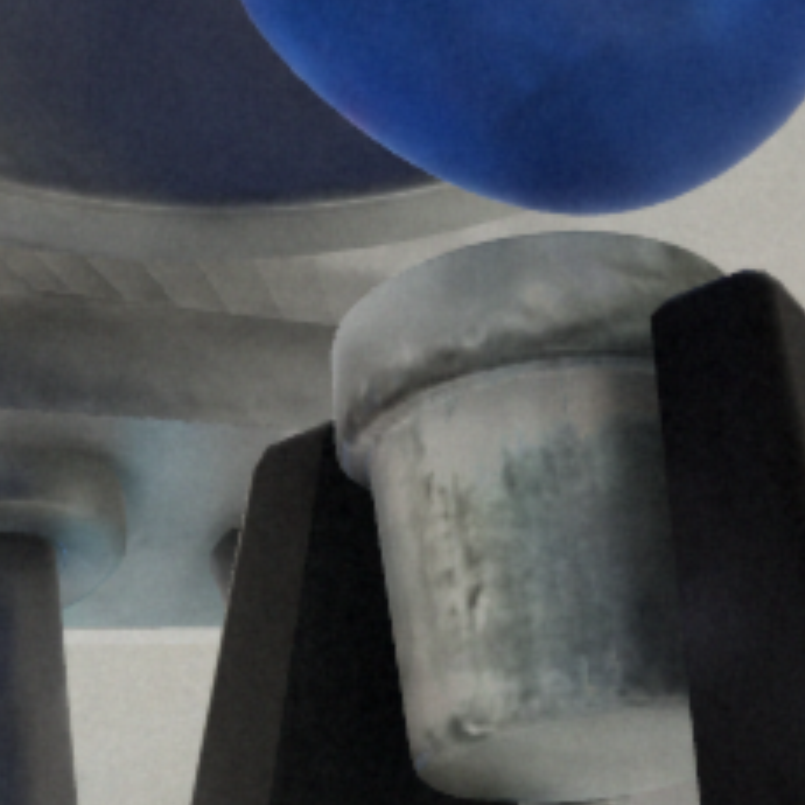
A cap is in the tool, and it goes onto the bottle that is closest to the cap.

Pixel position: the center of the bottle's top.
(624, 137)
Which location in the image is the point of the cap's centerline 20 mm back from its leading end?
(583, 671)
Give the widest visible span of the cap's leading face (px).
411 px
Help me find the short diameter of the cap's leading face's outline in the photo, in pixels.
192 px
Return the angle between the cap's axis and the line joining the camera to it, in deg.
63°
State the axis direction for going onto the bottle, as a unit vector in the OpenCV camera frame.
[-0.24, -0.72, 0.65]
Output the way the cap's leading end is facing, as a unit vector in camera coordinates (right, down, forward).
[-0.09, -0.76, 0.64]
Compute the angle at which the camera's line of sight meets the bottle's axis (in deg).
57°
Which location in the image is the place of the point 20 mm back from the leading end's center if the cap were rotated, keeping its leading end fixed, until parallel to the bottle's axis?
(640, 656)
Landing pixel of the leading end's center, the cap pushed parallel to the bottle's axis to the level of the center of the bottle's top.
(493, 200)
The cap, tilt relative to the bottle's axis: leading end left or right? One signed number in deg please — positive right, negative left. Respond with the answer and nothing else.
9
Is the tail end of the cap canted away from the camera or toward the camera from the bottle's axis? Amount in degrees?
0°
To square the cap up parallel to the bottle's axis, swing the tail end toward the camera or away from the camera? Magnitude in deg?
0°
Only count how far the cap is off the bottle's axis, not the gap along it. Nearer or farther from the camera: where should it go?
nearer
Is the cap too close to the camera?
No.
